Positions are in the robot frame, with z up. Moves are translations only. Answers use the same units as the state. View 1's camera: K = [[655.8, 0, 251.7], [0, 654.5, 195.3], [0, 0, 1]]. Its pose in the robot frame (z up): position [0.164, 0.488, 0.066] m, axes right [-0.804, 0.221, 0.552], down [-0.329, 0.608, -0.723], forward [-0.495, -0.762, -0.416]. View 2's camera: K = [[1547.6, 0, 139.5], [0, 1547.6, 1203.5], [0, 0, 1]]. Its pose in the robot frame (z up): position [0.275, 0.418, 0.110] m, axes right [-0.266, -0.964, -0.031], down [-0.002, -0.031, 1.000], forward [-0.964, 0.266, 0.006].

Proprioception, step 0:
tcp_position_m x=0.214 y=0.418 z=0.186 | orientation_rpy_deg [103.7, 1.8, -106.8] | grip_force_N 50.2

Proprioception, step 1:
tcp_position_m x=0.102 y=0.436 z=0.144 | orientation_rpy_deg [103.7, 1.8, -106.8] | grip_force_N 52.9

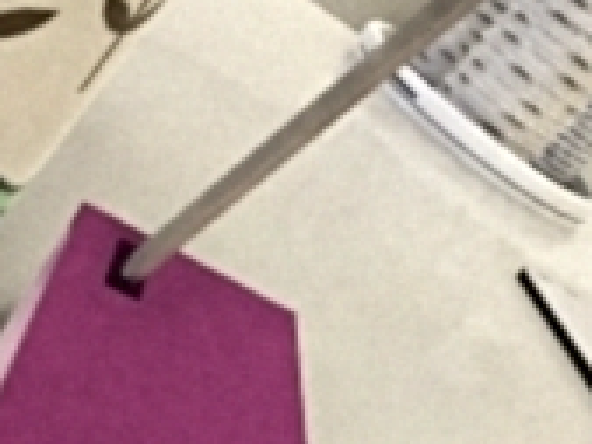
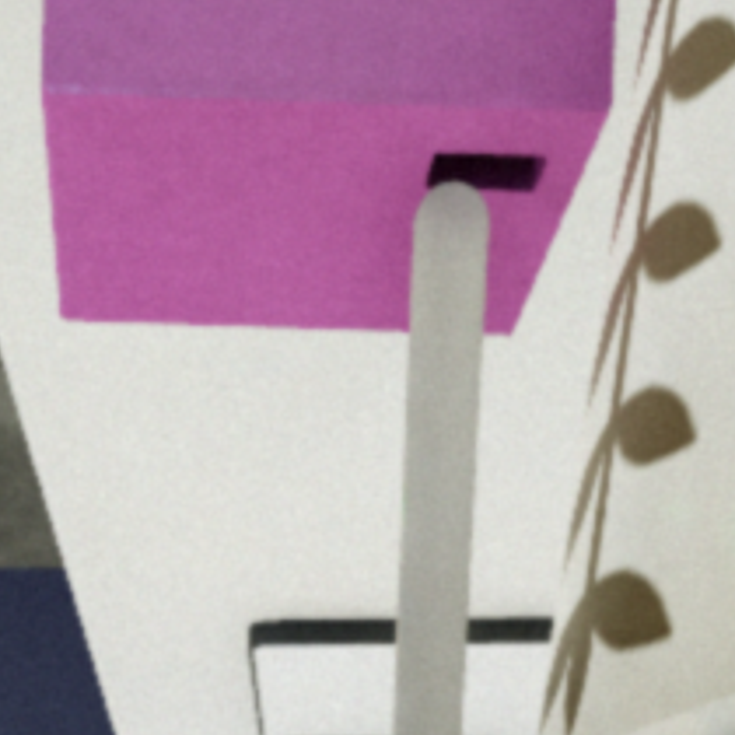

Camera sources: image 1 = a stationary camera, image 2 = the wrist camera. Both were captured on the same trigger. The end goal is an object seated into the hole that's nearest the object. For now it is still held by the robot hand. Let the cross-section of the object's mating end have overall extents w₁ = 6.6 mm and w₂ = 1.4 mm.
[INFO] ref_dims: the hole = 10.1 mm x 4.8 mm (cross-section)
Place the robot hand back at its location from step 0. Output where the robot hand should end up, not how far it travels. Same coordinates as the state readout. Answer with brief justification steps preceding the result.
Now at x=0.102 y=0.436 z=0.144
Move by x=0.112 y=-0.018 z=0.042
x: 0.102 + 0.112 = 0.214
y: 0.436 - 0.018 = 0.418
z: 0.144 + 0.042 = 0.186
=> x=0.214 y=0.418 z=0.186
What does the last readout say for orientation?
[103.7, 1.8, -106.8]
